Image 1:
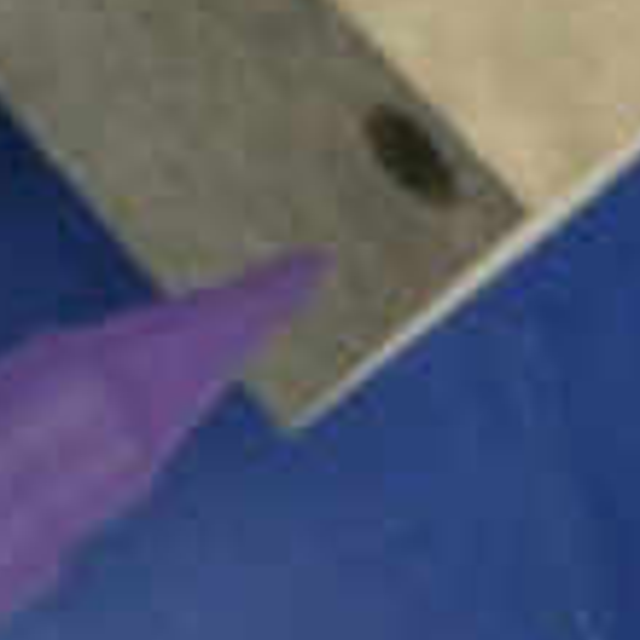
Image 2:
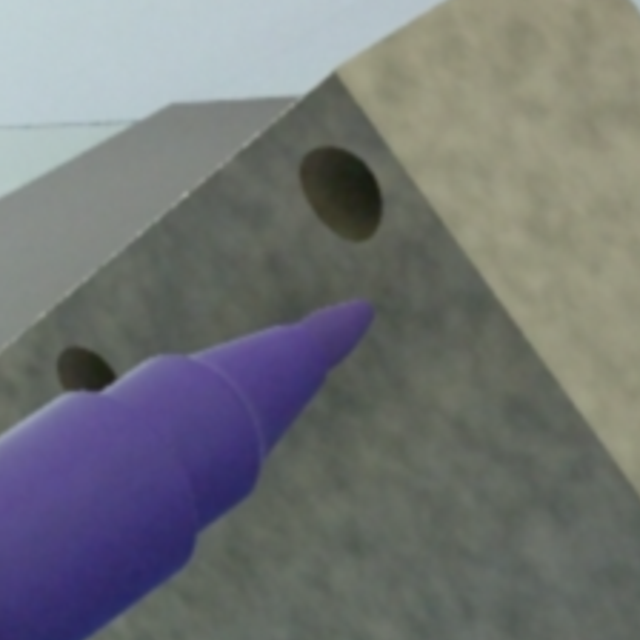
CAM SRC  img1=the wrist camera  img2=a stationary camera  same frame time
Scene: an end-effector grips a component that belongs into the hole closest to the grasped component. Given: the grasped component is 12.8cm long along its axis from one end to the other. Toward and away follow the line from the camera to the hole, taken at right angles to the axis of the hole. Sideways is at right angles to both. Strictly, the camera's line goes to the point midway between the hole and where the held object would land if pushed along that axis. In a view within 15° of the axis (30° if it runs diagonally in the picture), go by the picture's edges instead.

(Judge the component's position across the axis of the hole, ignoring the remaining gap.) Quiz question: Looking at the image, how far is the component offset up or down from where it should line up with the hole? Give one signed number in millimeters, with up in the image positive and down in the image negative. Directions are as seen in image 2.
-8.8 mm
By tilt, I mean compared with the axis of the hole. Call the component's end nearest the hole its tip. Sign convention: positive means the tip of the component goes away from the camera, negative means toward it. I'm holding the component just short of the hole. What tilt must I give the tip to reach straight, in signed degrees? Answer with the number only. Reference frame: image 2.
3.8
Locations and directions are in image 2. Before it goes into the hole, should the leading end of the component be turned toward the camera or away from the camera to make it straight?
away
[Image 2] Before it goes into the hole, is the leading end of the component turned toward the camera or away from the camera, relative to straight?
toward
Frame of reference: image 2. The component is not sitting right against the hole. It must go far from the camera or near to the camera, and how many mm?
Far from the camera, by 1.3 mm.
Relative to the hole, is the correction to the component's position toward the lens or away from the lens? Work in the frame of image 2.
Away from the lens
